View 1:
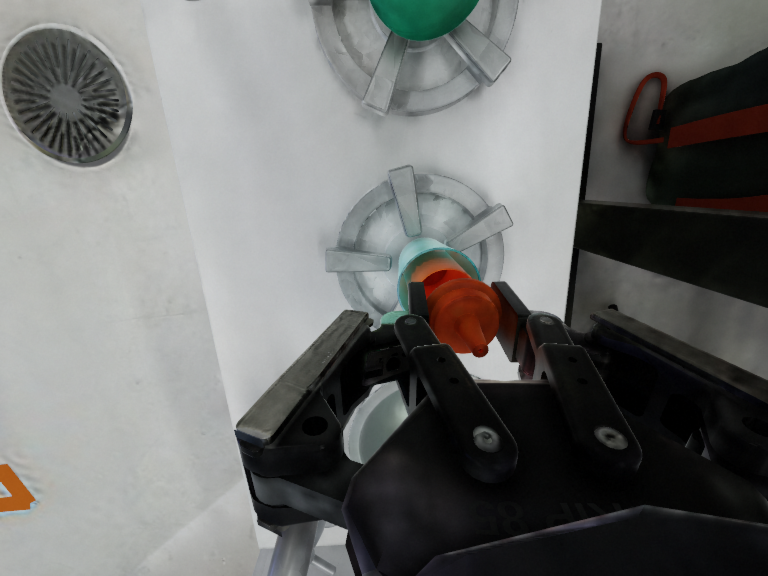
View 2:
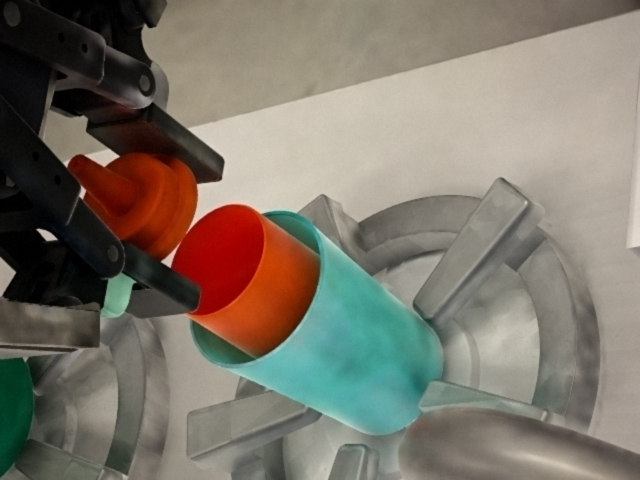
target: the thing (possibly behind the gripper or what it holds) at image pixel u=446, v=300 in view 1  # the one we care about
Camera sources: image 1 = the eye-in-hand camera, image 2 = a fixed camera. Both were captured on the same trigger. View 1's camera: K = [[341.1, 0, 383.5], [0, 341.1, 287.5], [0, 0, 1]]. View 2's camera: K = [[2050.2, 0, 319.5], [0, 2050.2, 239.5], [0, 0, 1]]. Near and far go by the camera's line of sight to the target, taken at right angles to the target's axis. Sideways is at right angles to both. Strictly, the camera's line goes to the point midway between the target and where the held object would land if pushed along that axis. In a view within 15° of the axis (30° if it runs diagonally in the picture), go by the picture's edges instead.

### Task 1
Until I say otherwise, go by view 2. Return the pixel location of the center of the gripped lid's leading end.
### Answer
(144, 216)

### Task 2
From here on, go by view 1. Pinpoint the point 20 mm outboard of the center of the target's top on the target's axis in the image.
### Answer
(454, 314)

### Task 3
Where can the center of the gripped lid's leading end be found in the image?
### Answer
(460, 314)

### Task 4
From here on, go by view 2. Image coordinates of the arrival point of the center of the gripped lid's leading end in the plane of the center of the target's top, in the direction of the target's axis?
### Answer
(208, 256)

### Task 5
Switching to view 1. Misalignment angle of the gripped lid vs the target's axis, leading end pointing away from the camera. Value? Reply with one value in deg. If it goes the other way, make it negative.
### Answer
-5

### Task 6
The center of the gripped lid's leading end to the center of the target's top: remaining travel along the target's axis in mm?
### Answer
27.2 mm

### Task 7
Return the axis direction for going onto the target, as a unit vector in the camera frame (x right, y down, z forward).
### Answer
[-0.02, -0.30, 0.95]

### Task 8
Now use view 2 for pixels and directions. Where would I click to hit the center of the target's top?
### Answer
(215, 259)

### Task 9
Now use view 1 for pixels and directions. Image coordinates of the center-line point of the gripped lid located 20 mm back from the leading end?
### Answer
(473, 337)

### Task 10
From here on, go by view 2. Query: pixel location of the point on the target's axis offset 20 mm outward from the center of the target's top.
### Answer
(169, 229)

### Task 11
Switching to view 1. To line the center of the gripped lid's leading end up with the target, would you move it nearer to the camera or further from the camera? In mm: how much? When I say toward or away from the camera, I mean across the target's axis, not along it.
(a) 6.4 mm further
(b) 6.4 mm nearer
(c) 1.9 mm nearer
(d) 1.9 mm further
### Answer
d

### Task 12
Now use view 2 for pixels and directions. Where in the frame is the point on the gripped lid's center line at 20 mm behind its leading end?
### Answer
(99, 181)

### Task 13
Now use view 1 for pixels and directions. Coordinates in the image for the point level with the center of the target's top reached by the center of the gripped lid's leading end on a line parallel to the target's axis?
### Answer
(448, 295)
